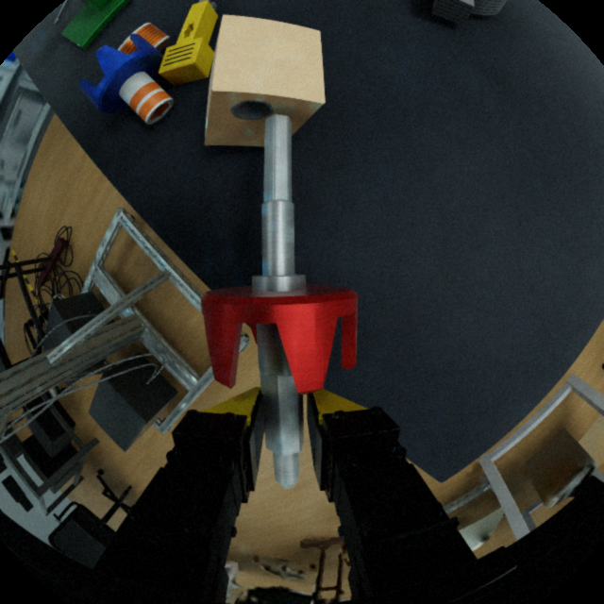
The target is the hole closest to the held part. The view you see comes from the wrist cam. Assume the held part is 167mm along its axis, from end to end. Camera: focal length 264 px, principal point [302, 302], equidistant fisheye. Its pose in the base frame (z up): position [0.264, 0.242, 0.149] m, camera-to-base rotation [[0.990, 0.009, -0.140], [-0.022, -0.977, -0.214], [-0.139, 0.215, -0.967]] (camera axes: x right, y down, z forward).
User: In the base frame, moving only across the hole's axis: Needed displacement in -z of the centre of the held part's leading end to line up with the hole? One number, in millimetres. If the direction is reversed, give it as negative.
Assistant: -2.5
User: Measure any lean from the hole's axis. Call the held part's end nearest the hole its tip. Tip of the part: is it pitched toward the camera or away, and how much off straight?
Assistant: Away, 5.0°
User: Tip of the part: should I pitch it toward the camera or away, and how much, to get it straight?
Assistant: Toward, 5.0°
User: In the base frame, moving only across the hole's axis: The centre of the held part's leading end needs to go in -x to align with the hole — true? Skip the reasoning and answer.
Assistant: Yes
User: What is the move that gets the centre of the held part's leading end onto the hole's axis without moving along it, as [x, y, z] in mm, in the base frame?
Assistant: [-10.5, 0.0, 2.5]
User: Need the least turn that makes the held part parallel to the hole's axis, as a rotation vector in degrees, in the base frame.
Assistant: [5, 0, 0]
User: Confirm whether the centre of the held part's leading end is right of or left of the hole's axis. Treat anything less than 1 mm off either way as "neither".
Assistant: Right
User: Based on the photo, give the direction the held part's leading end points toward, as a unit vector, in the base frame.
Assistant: [-0.01, 1.00, -0.09]
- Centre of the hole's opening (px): [252, 110]
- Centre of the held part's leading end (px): [278, 119]
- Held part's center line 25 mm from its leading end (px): [277, 172]
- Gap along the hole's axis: 5.0 mm
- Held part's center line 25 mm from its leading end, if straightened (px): [278, 174]
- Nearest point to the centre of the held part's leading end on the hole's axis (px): [251, 120]
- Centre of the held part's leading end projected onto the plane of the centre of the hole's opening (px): [278, 109]
